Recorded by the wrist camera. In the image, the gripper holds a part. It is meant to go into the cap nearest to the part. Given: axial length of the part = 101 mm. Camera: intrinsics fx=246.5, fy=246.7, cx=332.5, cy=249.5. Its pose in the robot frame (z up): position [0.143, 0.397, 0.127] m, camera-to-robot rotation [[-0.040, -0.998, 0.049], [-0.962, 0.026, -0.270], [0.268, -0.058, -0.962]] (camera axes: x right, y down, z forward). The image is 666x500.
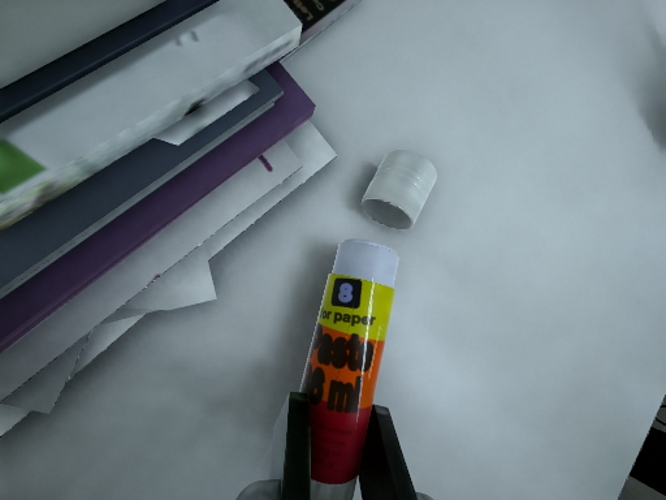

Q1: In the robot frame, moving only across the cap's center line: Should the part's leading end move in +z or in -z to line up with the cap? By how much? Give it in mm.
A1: 10.9 mm -z
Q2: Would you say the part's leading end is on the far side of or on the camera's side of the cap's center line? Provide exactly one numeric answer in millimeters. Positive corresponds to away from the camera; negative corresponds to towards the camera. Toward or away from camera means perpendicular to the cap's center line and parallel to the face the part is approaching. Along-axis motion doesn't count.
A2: -11.6
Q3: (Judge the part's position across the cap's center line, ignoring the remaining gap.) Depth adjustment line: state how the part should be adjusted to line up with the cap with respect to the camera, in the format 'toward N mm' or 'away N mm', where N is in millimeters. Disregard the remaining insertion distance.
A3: away 11.6 mm
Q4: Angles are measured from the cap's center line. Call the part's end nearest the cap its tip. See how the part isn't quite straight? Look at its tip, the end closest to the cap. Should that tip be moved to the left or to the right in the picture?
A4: Right
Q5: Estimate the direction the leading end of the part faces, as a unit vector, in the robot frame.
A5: [0.95, -0.30, -0.04]
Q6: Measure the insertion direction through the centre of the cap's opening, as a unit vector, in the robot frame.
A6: [0.85, -0.52, 0.00]
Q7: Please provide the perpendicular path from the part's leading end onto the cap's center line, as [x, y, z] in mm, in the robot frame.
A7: [-2.0, -3.3, -10.9]
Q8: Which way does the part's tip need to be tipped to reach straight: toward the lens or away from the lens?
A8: Away from the lens, by 2°.
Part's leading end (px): (369, 246)
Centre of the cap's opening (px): (385, 214)
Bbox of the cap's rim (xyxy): [361, 198, 411, 229]
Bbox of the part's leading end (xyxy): [343, 237, 397, 254]
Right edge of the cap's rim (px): (410, 226)
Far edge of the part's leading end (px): (366, 251)
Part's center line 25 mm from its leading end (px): (356, 302)
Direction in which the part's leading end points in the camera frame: [0.24, -0.96, 0.17]
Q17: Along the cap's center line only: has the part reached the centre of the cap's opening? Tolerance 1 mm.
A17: No
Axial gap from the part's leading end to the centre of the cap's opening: 21.9 mm
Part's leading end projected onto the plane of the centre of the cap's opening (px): (390, 205)
